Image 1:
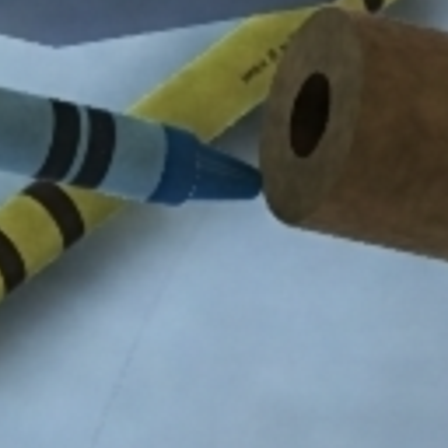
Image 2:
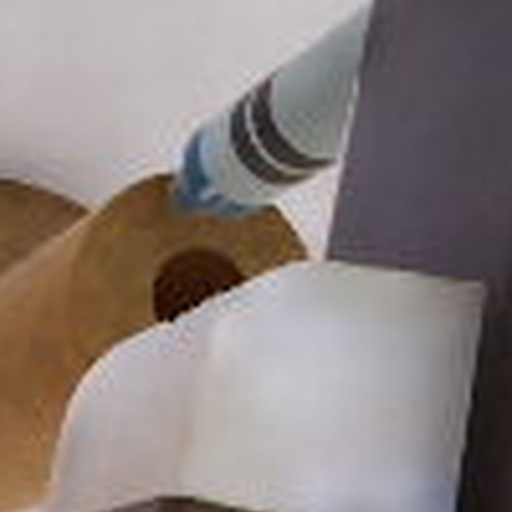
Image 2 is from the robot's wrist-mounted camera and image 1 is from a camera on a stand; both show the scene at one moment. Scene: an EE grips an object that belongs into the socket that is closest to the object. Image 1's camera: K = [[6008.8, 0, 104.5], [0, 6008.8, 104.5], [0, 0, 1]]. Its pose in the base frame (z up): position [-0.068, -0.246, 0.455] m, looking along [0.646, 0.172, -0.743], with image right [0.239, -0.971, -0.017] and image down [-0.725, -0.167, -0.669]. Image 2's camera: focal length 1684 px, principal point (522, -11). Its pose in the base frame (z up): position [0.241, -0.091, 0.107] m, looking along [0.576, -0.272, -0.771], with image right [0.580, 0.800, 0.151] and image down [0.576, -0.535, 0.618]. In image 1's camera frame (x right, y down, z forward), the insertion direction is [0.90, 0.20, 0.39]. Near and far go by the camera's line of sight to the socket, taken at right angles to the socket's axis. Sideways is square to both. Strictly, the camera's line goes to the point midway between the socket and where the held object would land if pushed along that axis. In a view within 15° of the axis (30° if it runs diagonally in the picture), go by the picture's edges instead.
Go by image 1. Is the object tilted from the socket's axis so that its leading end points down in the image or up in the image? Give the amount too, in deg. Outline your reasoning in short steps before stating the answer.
Leading end at (261, 185)
20 mm back along its center line: (80, 146)
If it were straight, that would be at (79, 145)
The difference has a component of 1.1 px down in the image
At about 10.21 px/mm, that's 1.1 / 10.21 = 0.1 mm
Its back end leans asin(0.1 / 20) = 0° that way
So: 0°
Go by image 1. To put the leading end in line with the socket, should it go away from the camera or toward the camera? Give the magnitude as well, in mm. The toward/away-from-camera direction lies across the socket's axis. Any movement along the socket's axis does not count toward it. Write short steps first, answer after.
Image 1: leading end at (261, 185), socket at (310, 114)
Image 2: leading end at (184, 198), socket at (202, 298)
Let g be the gap along the axis, d the offset away from image 1's camera, and s the offset downward in image 1
s ≈ 7.9 mm
In image 1 it looks 3.1 mm out along the axis: 0.91 g + 0.42 d = 3.1
In image 2 it looks 2.4 mm out along the axis: 0.45 g + 0.89 d - 0.03 s = 2.4
Solving: g = 2.7 mm, d = 1.6 mm
So: toward, 1.6 mm
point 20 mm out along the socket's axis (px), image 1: (129, 73)
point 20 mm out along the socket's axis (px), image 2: (313, 239)
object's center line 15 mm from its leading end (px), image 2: (261, 146)
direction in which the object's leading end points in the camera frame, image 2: [-0.55, 0.36, 0.76]
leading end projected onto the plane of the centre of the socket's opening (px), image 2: (170, 207)
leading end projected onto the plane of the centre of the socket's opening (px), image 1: (285, 191)
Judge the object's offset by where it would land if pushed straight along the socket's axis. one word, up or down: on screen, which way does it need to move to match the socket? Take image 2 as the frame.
down
